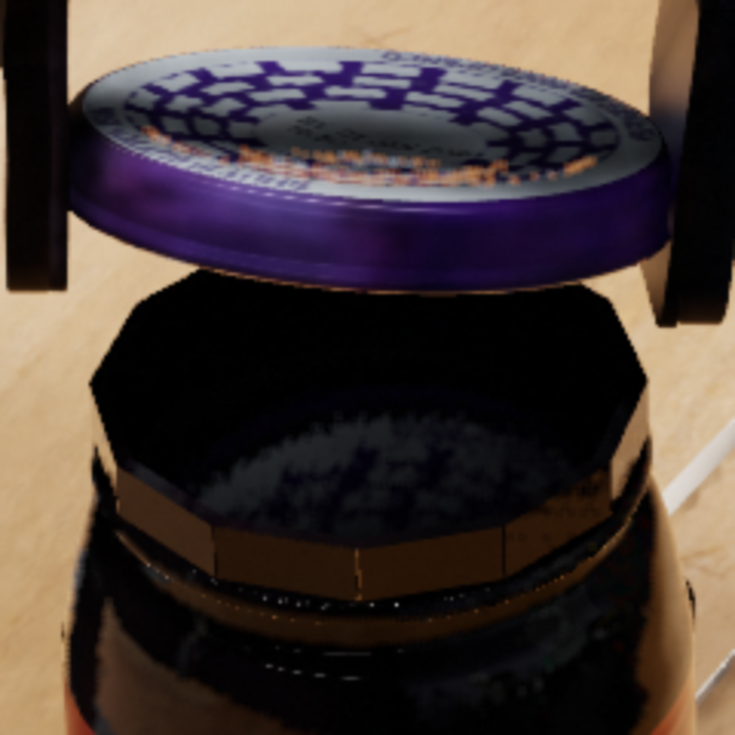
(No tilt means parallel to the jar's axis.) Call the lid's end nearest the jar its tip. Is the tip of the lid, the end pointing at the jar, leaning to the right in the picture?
No

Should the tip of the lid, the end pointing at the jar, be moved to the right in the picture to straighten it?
Yes

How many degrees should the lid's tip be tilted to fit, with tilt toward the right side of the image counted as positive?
6°

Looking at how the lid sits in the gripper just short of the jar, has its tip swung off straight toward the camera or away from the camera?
Its tip has swung 18° toward the camera.

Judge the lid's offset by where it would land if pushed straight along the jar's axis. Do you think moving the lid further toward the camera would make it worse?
No

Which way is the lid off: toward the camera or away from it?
Away from the camera, 6.6 mm.
